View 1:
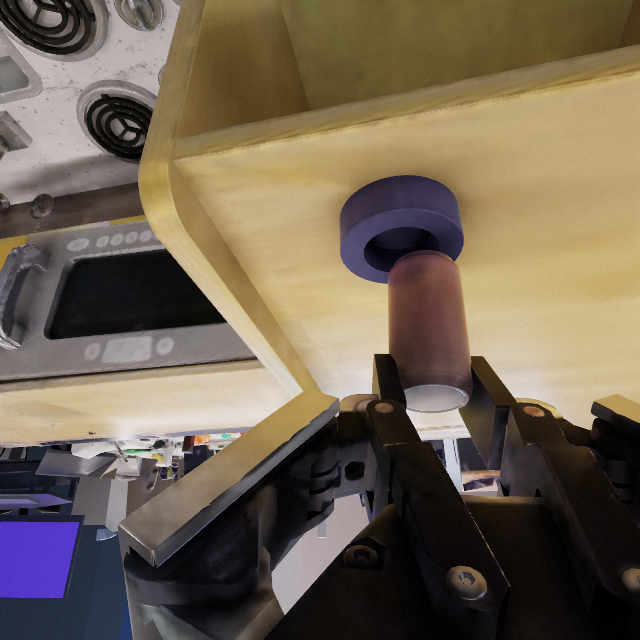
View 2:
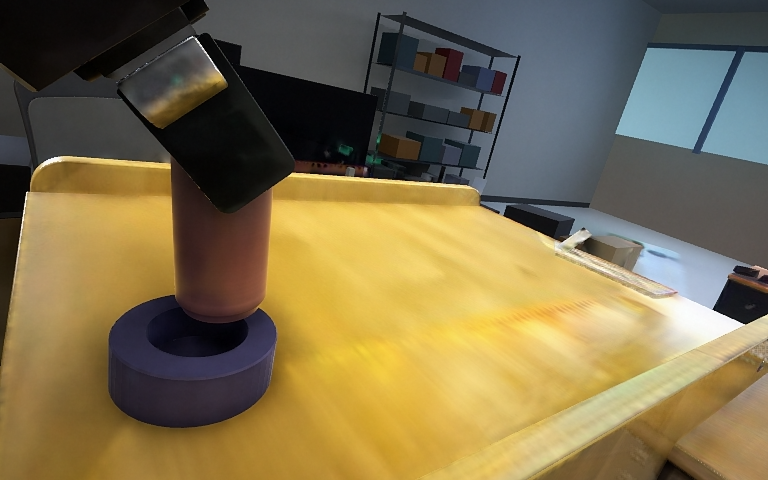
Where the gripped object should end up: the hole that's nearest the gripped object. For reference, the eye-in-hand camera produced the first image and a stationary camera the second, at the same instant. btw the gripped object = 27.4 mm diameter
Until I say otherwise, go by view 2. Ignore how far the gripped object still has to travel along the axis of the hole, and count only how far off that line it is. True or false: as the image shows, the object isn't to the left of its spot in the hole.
True
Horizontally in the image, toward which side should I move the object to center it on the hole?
The left.
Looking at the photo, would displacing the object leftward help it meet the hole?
Yes
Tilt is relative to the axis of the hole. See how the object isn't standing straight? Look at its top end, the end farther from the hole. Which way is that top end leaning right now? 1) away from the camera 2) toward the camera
2
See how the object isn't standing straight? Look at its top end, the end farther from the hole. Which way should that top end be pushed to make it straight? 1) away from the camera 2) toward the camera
1
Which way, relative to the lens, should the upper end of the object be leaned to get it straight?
Away from the lens
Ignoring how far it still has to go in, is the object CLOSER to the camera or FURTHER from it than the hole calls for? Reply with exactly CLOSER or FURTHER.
FURTHER
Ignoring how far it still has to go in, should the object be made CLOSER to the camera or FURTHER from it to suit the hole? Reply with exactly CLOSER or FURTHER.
CLOSER
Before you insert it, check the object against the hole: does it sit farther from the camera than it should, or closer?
Farther
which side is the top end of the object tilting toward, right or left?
left
